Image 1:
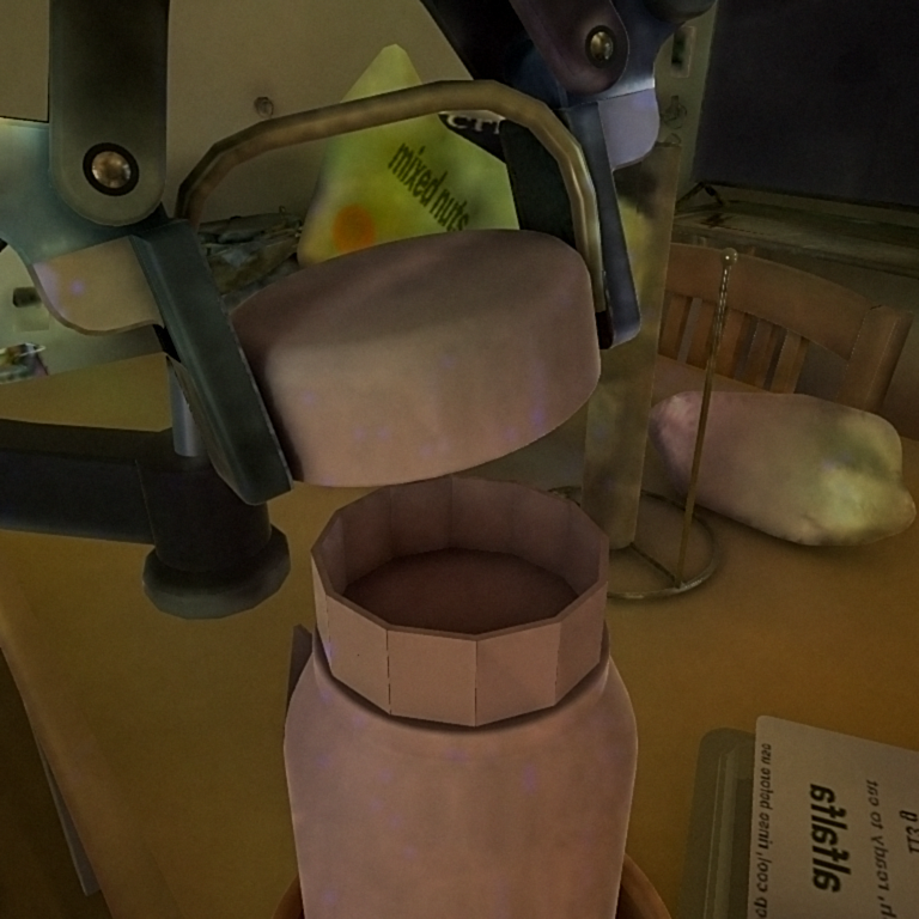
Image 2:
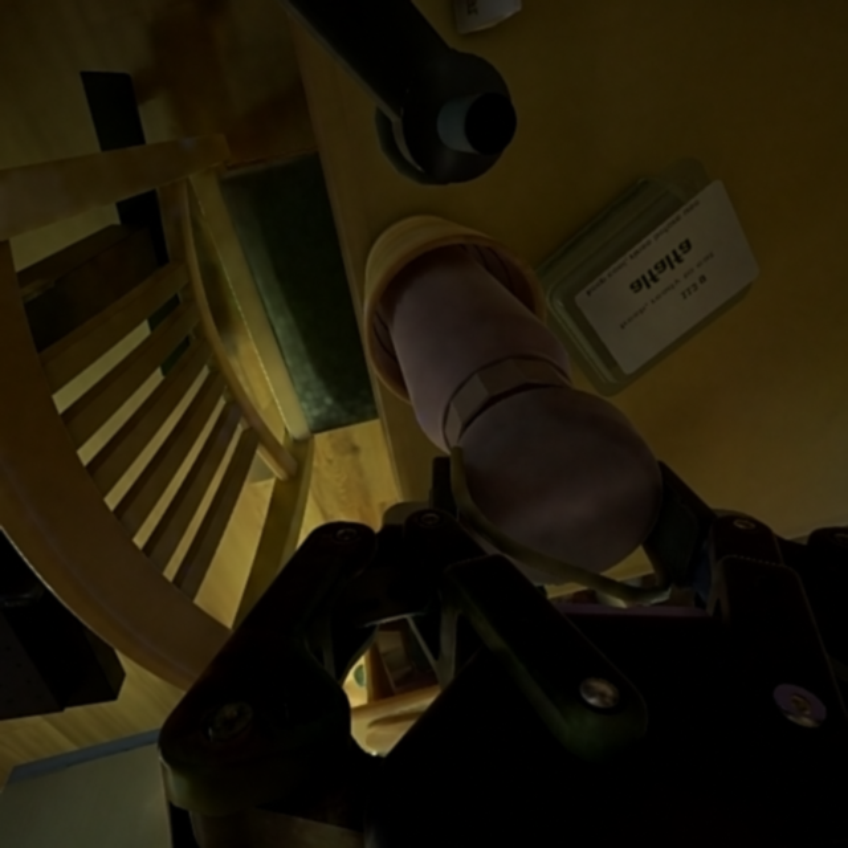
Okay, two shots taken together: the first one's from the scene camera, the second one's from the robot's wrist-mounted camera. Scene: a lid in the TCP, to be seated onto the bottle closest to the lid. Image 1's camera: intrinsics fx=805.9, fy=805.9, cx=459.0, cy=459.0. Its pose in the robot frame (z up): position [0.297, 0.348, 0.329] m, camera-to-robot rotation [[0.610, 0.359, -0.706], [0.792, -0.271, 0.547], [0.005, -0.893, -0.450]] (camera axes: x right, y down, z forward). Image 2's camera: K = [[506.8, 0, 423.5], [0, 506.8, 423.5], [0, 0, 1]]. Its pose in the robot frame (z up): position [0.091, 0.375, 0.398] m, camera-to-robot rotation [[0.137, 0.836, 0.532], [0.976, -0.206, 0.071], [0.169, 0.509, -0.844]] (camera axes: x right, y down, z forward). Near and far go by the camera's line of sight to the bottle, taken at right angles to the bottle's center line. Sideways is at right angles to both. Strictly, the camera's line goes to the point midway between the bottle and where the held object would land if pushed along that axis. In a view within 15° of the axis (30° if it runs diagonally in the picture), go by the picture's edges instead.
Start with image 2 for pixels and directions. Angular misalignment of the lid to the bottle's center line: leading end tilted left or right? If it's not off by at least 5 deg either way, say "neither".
Right
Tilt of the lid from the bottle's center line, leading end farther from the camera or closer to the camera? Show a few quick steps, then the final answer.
Leading end at (544, 474)
30 mm back along its center line: (566, 537)
If it were straight, that would be at (587, 541)
The difference has a component of 12.0 px closer to the camera
At about 2.57 px/mm, that's 12.0 / 2.57 = 4.7 mm
Its back end leans asin(4.7 / 30) = 9° that way, so its leading end points farther from the camera
So: Farther
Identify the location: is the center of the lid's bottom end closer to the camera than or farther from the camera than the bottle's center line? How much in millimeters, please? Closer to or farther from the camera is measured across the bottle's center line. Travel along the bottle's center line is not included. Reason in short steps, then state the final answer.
Image 2: leading end at (544, 474), bottle at (525, 443)
Image 1: leading end at (422, 393), bottle at (461, 544)
Let g be the gap along the axis, d the offset away from image 2's camera, and s the offset to the right in image 2
s ≈ 0.2 mm
In image 2 it looks 11.2 mm out along the axis: 0.63 g + 0.77 d = 11.2
In image 1 it looks 25.1 mm out along the axis: 0.84 g - 0.26 d + 0.48 s = 25.1
Solving: g = 27.3 mm, d = -7.8 mm
So: Closer, 7.8 mm
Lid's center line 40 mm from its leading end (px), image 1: (361, 143)
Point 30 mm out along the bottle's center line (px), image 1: (462, 386)
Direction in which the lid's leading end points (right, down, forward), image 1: [0.19, 0.86, 0.48]
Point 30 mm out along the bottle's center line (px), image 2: (557, 495)
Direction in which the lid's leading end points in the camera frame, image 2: [0.03, -0.46, 0.89]
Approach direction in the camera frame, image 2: [-0.17, -0.51, 0.84]
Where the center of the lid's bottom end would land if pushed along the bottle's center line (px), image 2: (516, 428)
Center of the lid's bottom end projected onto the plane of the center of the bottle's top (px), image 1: (424, 532)
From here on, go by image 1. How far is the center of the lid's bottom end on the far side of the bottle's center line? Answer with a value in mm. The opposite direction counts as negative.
4.1
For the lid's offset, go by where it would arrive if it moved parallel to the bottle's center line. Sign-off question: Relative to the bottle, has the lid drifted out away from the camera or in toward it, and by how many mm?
Out away from the camera, 4.1 mm
